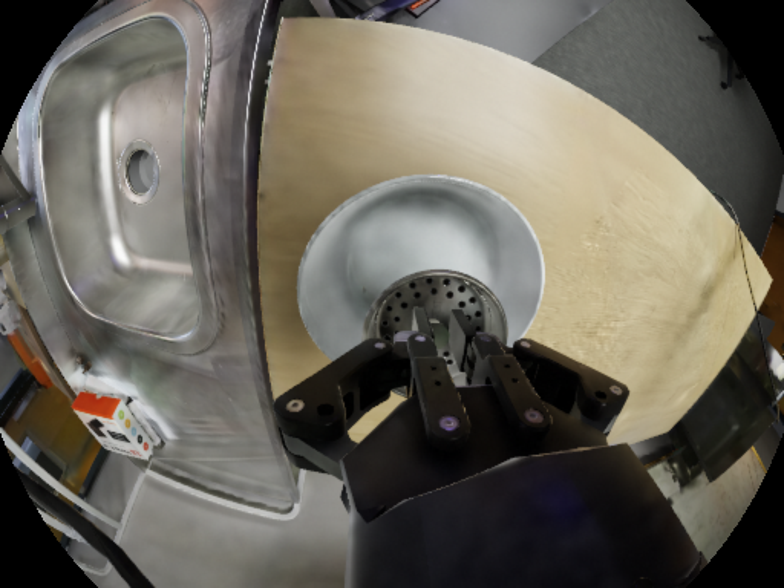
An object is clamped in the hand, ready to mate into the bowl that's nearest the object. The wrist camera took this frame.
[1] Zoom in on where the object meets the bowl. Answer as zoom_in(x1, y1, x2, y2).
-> zoom_in(220, 20, 640, 440)
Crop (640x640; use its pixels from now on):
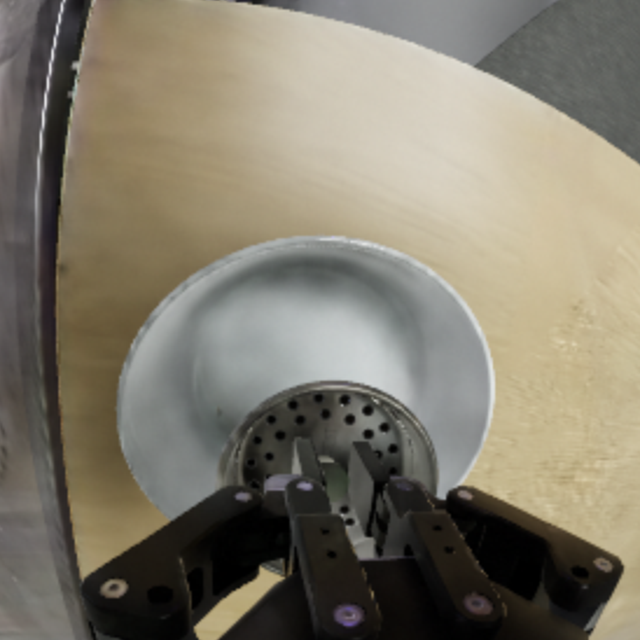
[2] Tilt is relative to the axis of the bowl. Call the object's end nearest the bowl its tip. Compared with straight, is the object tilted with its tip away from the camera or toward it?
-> It's tilted with its tip away from the camera.
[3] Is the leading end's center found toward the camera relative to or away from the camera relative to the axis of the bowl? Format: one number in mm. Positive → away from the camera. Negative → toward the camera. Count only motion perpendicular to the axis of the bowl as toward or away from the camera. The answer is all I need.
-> -2.8
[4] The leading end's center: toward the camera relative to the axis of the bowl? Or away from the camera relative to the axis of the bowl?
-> toward
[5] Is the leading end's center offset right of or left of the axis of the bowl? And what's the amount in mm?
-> 1.3 mm right
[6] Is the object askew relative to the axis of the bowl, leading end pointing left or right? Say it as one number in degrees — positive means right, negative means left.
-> 0
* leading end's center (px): (323, 466)
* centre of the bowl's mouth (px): (314, 436)
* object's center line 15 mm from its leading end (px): (327, 484)
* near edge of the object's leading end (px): (306, 389)
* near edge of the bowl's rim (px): (268, 245)
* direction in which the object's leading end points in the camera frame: [0.04, -0.33, 0.94]
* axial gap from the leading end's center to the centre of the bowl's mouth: 25.7 mm
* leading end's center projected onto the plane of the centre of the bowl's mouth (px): (315, 431)
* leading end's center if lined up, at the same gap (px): (321, 472)
